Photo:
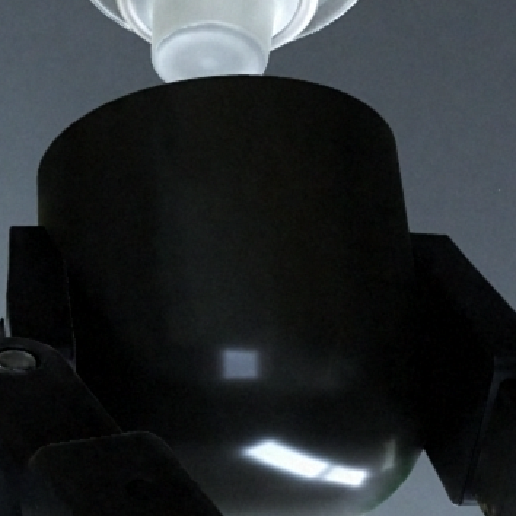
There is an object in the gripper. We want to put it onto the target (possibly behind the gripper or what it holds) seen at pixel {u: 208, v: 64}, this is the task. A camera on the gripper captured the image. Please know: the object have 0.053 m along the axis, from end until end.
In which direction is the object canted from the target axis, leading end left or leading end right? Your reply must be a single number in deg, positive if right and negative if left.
-8

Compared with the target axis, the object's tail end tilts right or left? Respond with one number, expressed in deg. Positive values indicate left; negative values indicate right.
-8

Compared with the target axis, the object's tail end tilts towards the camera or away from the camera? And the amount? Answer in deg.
away, 3 deg

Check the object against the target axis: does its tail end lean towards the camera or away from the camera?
away

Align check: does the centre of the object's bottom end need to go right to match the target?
no

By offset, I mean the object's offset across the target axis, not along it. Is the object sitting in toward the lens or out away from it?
out

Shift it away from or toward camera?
Toward

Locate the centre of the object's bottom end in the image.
(212, 175)

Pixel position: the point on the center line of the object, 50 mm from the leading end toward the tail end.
(238, 508)

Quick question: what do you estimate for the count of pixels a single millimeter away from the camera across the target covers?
4.1

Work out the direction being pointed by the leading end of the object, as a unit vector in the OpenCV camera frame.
[0.02, -0.90, 0.43]

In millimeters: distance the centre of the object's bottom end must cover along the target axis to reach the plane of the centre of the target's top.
18.1 mm

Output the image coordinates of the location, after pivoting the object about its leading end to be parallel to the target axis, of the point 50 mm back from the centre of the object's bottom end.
(182, 500)
